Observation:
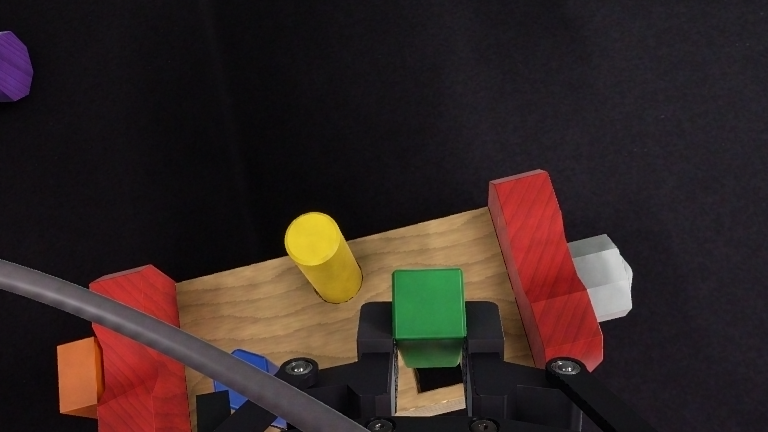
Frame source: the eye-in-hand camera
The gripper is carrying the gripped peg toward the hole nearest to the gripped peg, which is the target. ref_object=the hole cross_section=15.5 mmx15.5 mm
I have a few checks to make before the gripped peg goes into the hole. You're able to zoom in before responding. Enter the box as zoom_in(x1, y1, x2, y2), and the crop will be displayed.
zoom_in(350, 242, 540, 432)
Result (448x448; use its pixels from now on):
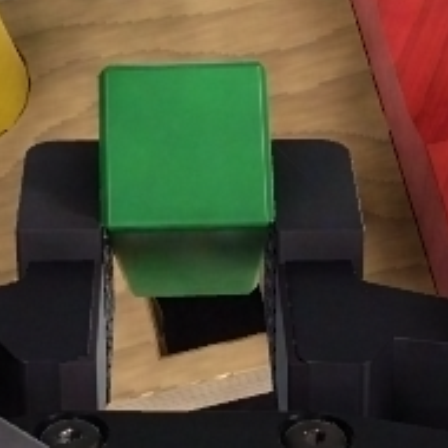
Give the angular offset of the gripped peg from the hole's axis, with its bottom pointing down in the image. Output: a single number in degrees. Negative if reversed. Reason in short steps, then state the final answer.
Bottom at (190, 231)
50 mm back along its center line: (185, 152)
If it were straight, that would be at (159, 123)
The difference has a component of 28.9 px down in the image
At about 10.89 px/mm, that's 28.9 / 10.89 = 2.7 mm
Its top leans asin(2.7 / 50) = 3° that way, so its bottom points up in the image
So: -3
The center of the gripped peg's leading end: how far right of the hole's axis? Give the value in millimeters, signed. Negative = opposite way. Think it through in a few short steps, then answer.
Bottom at (190, 231), hole at (204, 284)
Gap along the axis ≈ 25.2 mm
Pushed straight in, it lands at (200, 269)
Its miss has a component of 3.1 px left
Scale that way ≈ 7.65 px/mm
Offset = 3.1 / 7.65 = 0.4 mm
So: -0.4
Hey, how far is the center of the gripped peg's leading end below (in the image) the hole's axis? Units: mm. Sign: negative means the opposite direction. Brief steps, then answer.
Bottom at (190, 231), hole at (204, 284)
Gap along the axis ≈ 25.2 mm
Pushed straight in, it lands at (200, 269)
Its miss has a component of 15.6 px up in the image
Scale that way ≈ 7.68 px/mm
Offset = 15.6 / 7.68 = 2.0 mm
So: -2.0
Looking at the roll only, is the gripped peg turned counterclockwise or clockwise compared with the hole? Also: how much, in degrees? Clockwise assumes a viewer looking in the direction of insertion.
Clockwise, 12 degrees
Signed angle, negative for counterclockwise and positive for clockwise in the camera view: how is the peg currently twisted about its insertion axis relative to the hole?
12°
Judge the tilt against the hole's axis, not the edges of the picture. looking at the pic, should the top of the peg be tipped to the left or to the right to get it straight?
left
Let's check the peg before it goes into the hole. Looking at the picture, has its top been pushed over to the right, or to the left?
Right
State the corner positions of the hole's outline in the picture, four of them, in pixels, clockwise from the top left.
(133, 240), (247, 213), (277, 329), (160, 357)
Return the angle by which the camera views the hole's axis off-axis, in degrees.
10 degrees
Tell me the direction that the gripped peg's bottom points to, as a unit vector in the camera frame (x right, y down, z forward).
[0.07, 0.31, 0.95]
